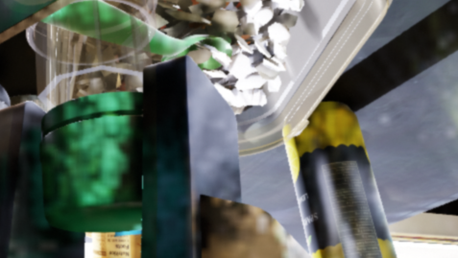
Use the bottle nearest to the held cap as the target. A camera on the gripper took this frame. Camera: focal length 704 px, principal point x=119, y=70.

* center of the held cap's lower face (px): x=113, y=118
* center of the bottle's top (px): x=96, y=95
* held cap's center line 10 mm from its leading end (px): x=117, y=173
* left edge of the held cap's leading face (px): x=41, y=124
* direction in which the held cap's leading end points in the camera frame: [-0.08, -0.91, 0.40]
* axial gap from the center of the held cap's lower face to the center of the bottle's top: 0.0040 m
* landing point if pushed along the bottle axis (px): x=111, y=98

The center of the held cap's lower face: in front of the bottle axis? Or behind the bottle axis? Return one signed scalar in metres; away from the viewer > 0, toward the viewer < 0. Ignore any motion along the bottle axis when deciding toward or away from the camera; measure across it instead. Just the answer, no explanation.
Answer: 0.0017

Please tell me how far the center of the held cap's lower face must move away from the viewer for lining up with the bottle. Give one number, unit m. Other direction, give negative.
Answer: -0.0017

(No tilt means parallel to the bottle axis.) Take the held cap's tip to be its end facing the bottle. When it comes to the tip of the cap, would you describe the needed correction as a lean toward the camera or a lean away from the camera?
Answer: Away

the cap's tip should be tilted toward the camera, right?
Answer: no
